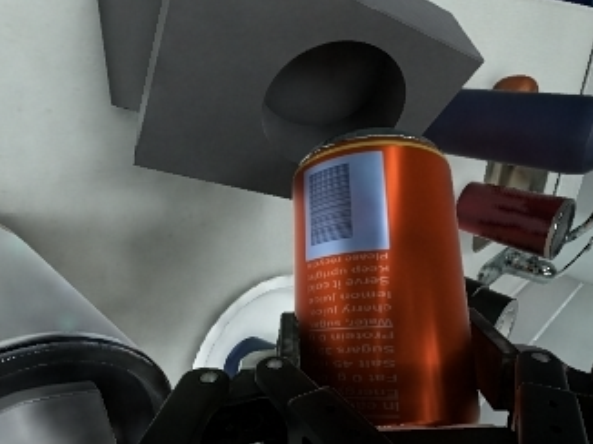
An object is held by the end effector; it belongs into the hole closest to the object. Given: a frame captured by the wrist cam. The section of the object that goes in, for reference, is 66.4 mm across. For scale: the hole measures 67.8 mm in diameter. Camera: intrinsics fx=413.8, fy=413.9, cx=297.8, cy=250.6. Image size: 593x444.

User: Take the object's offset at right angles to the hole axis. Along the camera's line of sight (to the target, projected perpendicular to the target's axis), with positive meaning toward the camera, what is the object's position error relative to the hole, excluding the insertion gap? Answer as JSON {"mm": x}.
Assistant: {"mm": -6.8}
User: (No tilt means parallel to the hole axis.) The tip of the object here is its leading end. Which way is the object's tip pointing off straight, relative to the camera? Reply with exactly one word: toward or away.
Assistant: toward
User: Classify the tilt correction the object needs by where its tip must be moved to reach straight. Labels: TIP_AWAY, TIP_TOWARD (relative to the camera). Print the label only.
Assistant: TIP_AWAY
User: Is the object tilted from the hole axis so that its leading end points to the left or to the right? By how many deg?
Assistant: 13° right
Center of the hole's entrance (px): (333, 112)
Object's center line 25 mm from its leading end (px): (370, 213)
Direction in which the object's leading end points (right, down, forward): [-0.01, -0.97, 0.25]
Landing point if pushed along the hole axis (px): (353, 117)
